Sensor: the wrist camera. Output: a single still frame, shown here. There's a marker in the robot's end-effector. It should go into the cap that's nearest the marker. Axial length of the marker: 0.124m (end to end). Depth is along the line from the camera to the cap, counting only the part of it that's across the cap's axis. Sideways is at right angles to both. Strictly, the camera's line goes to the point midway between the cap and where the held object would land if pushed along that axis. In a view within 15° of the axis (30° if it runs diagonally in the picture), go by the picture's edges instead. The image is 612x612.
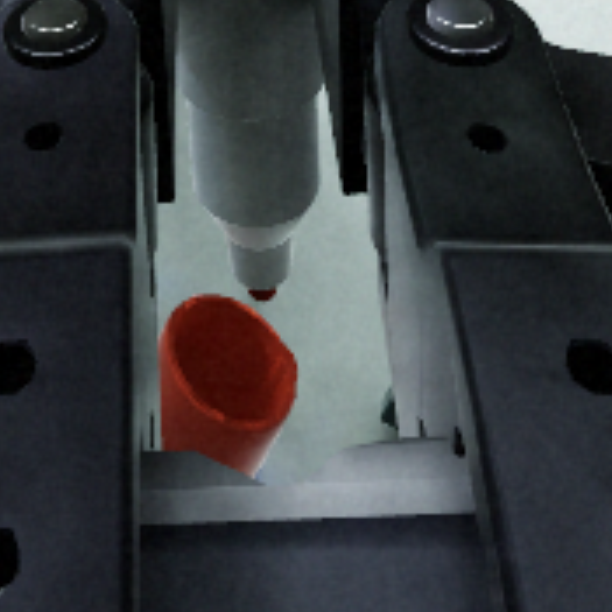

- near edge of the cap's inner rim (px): (207, 406)
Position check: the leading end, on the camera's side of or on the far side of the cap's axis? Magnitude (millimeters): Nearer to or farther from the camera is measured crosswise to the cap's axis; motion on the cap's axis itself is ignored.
0.0 mm
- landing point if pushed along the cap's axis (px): (230, 358)
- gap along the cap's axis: 10.2 mm
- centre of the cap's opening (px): (231, 359)
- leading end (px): (262, 295)
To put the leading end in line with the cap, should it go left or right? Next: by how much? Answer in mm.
0.1 mm right
